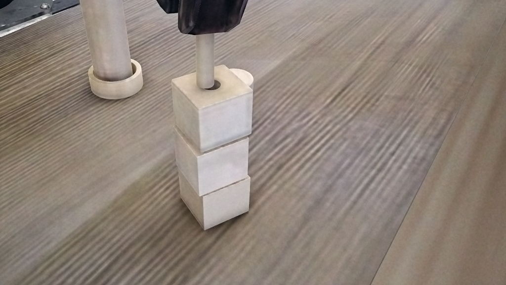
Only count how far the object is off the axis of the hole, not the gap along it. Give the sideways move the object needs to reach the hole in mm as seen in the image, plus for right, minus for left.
+3 mm
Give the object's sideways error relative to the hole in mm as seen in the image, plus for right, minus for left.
-3 mm
